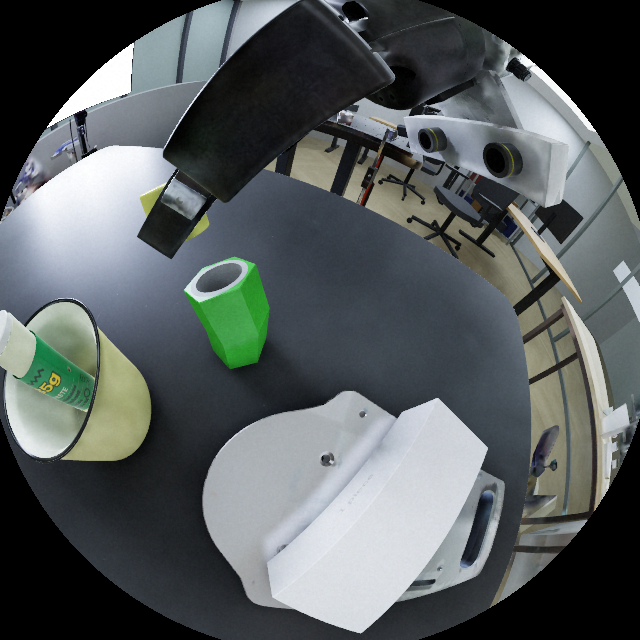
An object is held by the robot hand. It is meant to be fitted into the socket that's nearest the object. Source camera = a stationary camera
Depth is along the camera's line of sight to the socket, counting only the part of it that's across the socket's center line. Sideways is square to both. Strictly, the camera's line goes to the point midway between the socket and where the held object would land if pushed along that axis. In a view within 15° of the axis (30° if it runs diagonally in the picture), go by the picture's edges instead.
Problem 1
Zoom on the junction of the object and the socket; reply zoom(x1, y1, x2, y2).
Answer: zoom(100, 170, 290, 360)
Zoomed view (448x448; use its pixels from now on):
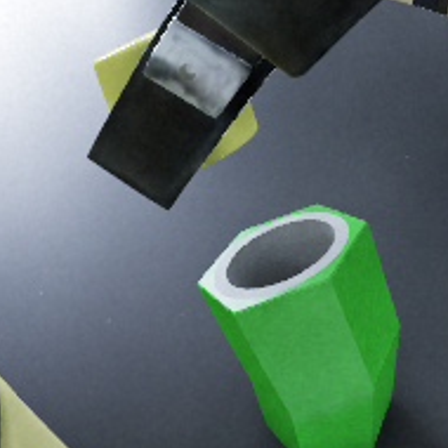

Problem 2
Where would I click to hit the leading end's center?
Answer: (197,151)

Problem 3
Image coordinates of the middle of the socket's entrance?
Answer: (279,251)

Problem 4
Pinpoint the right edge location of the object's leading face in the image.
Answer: (257,125)

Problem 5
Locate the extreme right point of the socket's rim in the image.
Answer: (332,226)

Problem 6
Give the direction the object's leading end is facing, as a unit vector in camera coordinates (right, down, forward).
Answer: [0.08, 0.70, 0.71]

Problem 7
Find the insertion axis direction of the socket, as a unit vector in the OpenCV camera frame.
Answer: [0.10, 0.71, 0.70]

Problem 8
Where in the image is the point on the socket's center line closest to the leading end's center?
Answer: (234,132)

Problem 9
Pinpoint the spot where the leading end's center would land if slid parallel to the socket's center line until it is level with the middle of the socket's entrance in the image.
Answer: (247,270)

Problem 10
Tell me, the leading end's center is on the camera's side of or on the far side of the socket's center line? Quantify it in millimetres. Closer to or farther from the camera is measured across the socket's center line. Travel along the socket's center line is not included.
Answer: 2 mm to the camera's side

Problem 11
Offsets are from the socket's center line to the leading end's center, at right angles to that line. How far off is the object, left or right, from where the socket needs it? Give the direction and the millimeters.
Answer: 10 mm left
